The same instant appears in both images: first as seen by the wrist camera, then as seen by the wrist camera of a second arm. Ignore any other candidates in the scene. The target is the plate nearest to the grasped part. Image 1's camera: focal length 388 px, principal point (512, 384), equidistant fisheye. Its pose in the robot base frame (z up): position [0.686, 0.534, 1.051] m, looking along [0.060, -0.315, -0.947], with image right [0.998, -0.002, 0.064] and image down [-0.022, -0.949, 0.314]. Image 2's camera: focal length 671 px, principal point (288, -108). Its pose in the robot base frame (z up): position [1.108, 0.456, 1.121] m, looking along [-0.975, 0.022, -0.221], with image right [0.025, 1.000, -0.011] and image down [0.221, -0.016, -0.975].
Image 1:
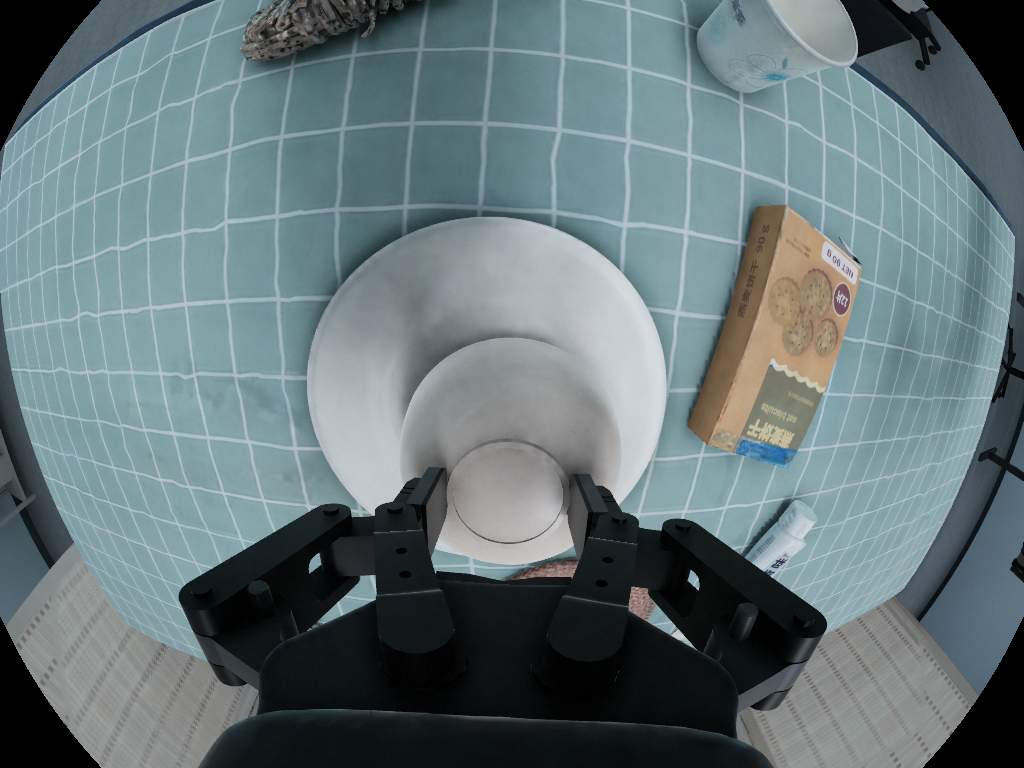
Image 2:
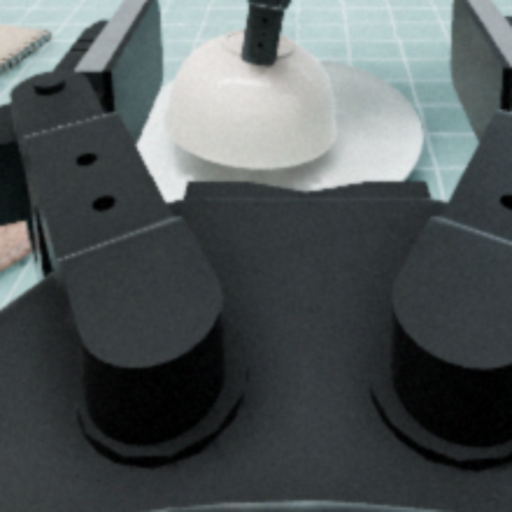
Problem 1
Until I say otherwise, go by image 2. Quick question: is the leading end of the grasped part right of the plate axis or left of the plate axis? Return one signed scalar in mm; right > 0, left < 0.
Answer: -16.5
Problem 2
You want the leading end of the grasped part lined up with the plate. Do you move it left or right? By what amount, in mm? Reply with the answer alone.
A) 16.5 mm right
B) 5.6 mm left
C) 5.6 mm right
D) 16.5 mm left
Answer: A
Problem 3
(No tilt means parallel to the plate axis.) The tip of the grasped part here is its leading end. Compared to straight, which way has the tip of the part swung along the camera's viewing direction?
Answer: Toward the camera
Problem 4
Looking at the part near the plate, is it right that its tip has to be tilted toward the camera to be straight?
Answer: No
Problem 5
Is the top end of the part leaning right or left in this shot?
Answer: Right.
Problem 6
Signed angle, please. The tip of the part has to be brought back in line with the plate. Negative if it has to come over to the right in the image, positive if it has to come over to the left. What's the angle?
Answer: -7°
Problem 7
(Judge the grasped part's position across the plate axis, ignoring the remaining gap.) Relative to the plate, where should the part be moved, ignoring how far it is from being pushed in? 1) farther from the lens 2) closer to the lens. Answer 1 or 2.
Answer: 1
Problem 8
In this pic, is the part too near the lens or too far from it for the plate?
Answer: Too near
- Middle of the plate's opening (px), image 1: (488, 413)
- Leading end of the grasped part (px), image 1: (510, 447)
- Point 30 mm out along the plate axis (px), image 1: (489, 437)
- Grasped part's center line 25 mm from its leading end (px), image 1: (509, 467)
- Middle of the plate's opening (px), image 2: (274, 125)
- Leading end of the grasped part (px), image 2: (250, 121)
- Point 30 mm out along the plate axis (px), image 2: (273, 86)
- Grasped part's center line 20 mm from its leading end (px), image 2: (253, 94)
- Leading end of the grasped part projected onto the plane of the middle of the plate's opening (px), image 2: (250, 134)
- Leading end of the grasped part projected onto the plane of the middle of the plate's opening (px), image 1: (509, 439)
